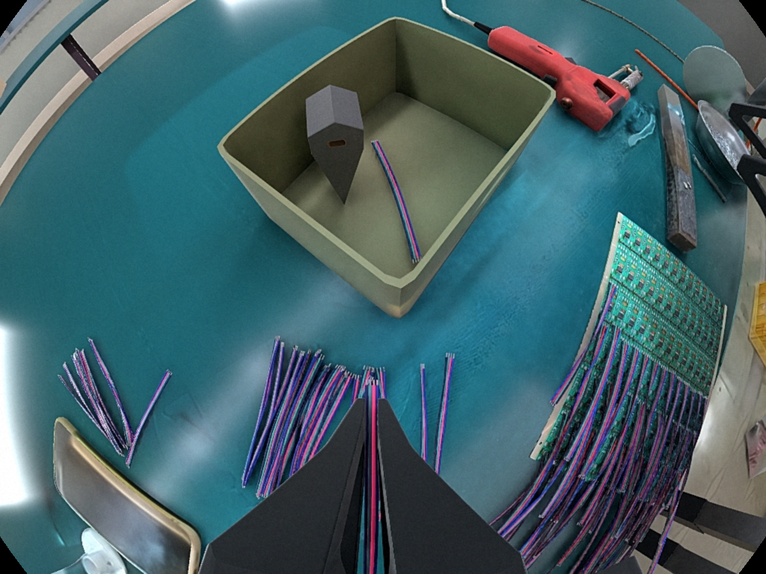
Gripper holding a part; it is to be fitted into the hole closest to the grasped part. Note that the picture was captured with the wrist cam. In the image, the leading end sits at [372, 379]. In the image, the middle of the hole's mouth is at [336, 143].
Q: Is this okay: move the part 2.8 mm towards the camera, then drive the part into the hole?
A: Not yet. That move goes the wrong way. Swing the part's back end 11° right and 11° away from the camera, pivoting on its leading end. Shift the part 2.8 mm away from the camera. Then guide it straight in.
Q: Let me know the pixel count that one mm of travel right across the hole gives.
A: 2.1
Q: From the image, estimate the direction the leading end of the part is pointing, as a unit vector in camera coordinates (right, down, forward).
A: [0.02, -0.90, 0.43]
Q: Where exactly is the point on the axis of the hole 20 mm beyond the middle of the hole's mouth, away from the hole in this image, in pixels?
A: [341, 175]
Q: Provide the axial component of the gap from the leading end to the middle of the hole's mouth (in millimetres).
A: 109.4 mm
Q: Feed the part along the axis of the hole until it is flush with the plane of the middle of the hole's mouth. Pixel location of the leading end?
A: [336, 139]
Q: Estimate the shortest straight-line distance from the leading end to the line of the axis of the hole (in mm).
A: 2.8 mm
